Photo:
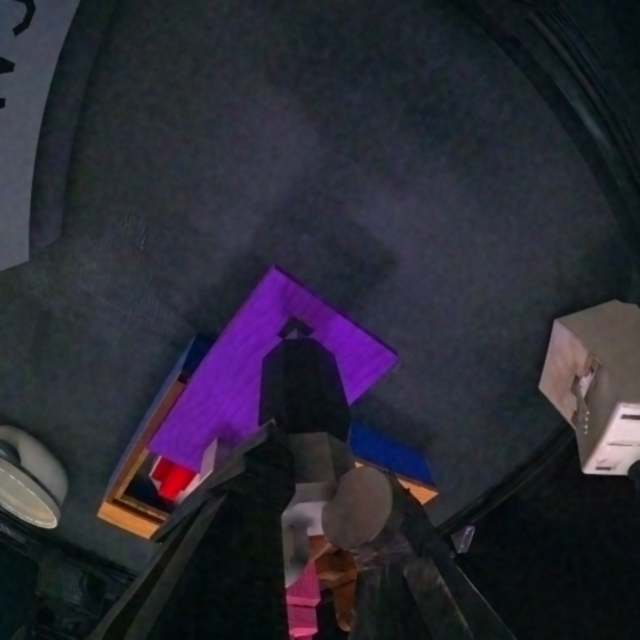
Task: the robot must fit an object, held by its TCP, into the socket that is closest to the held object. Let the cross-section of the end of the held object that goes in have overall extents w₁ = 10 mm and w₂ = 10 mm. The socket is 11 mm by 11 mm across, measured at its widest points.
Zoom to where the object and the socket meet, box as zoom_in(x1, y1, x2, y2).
zoom_in(240, 290, 340, 390)
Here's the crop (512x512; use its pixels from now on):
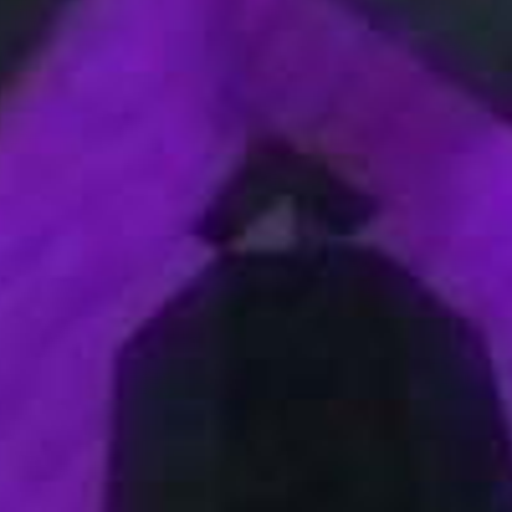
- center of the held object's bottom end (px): (287, 244)
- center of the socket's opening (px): (284, 218)
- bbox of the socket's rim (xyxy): [187, 131, 382, 300]
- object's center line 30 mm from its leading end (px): (306, 453)
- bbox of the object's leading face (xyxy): [219, 183, 355, 302]
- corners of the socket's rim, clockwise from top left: (271, 131), (382, 205), (297, 300), (187, 230)
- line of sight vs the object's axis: 28.8°
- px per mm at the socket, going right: 11.9
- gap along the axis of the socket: 1 mm
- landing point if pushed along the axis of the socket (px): (286, 237)
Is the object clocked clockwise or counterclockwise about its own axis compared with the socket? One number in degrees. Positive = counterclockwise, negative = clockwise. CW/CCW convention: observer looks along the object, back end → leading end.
-6.1
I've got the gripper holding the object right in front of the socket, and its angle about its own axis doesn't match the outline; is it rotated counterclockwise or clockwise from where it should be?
It's rotated 6.1° clockwise from where it should be.
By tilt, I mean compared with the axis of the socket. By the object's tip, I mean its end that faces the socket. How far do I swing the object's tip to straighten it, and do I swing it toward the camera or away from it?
1.7°, toward the camera
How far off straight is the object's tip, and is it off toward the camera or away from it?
1.7°, away from the camera
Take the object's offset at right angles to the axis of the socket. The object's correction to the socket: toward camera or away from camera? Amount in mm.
Toward camera, 2 mm.
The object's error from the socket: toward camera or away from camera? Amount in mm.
Away from camera, 2 mm.
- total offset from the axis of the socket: 2 mm
